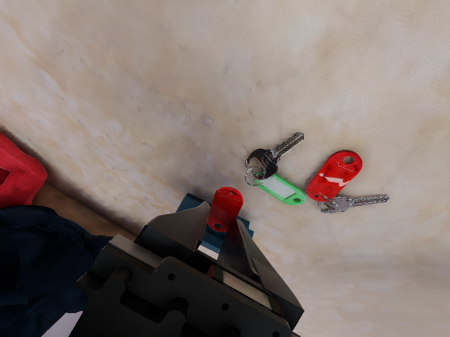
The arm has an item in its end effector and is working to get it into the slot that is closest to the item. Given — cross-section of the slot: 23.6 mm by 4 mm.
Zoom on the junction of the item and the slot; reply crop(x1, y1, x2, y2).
crop(160, 160, 260, 260)
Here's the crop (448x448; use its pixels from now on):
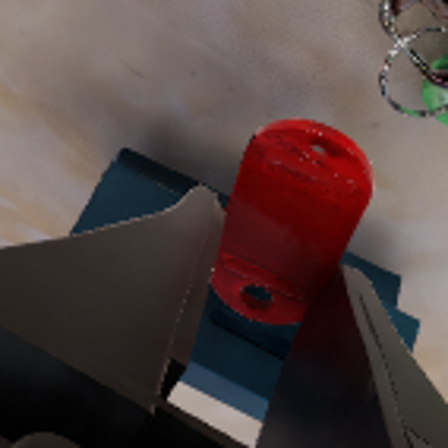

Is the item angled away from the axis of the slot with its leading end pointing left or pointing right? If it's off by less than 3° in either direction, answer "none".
none

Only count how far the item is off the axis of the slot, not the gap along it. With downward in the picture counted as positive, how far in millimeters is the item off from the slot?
-2 mm

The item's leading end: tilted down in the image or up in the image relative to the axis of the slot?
Down

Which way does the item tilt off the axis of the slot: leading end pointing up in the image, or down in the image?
Down

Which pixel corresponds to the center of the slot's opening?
(264, 339)

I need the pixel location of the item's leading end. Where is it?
(249, 313)

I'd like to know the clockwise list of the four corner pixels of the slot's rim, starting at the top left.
(215, 302), (320, 356), (313, 375), (207, 321)

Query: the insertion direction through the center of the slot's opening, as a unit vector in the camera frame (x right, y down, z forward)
[-0.31, 0.49, 0.81]

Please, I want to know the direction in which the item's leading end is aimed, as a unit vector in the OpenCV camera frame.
[-0.27, 0.77, 0.58]

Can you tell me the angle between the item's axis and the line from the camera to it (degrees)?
37.8°

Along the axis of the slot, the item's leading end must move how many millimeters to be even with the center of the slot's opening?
9 mm

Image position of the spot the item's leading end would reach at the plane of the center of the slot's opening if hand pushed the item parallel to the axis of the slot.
(236, 324)
